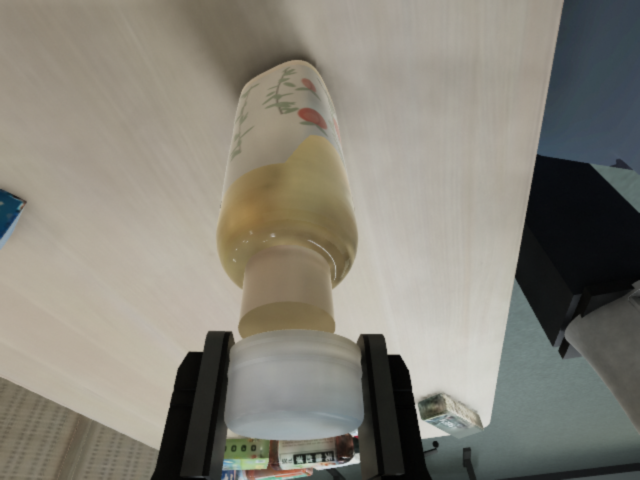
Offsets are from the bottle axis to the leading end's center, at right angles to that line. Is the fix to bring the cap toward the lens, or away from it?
Away from the lens, 10.0 mm.
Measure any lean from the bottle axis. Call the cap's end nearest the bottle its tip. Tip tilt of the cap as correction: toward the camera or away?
As correction, the tip should be tilted 8° away from the camera.
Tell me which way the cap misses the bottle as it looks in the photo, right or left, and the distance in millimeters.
Right, 2.9 millimeters
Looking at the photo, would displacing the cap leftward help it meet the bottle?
Yes
